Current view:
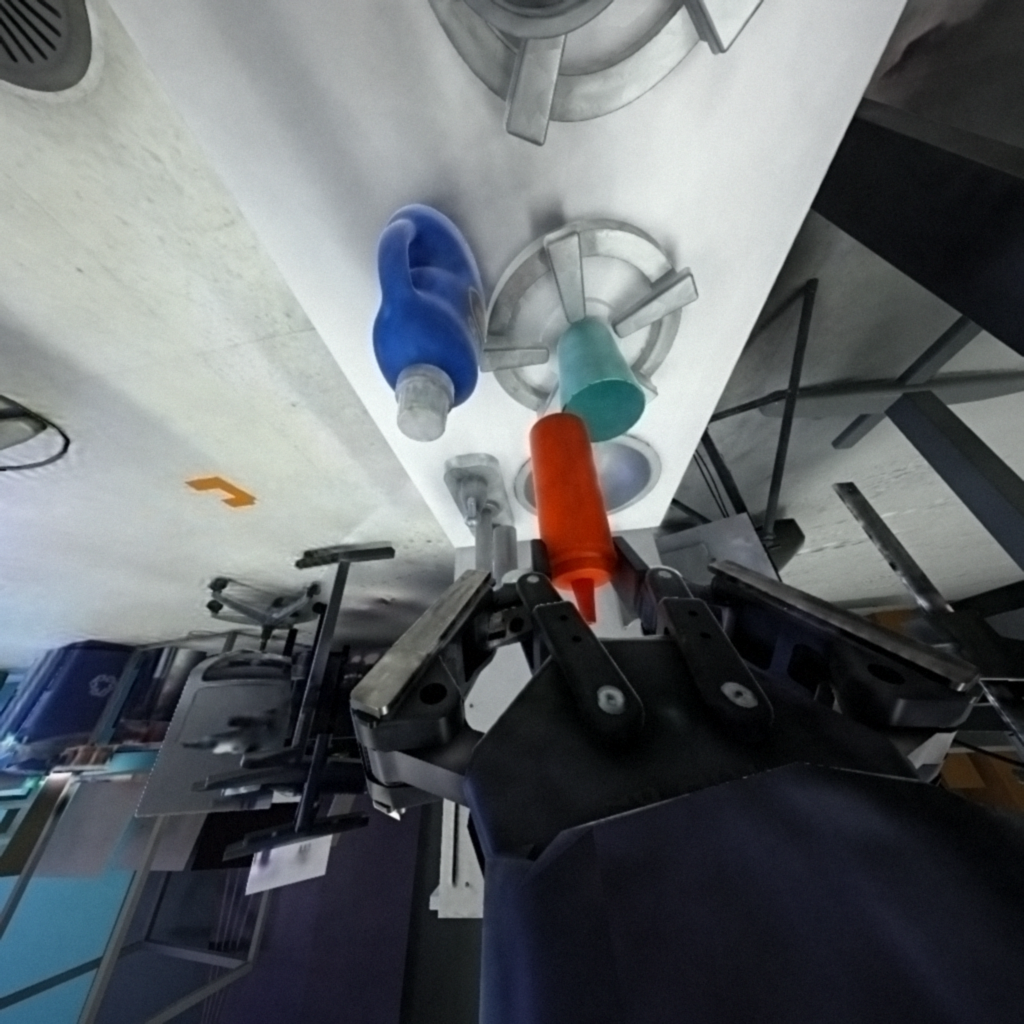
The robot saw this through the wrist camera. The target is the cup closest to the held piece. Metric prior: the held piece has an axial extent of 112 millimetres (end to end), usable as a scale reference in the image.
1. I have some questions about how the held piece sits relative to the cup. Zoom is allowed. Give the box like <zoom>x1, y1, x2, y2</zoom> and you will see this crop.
<zoom>340, 310, 690, 660</zoom>
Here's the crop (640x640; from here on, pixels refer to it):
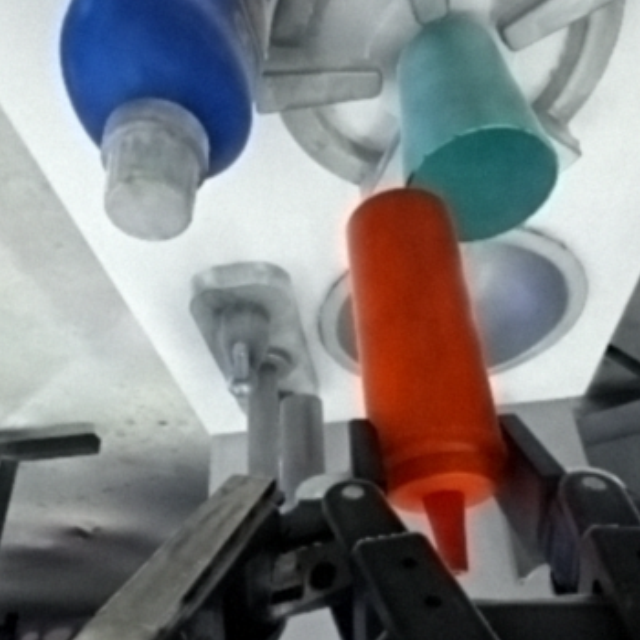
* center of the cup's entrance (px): (479, 189)
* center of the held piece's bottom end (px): (398, 227)
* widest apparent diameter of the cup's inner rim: 154 px
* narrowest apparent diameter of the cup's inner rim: 104 px
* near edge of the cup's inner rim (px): (472, 131)
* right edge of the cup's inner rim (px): (555, 169)
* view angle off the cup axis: 45 deg
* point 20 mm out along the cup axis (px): (492, 236)
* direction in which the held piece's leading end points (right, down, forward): [-0.05, -0.84, 0.54]
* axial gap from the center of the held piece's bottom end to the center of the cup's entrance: 5.3 mm
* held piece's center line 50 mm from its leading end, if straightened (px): (418, 355)
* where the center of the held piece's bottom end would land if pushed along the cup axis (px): (396, 215)
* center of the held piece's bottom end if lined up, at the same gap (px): (482, 201)

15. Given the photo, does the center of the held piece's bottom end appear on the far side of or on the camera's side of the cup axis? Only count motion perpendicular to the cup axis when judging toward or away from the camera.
far side
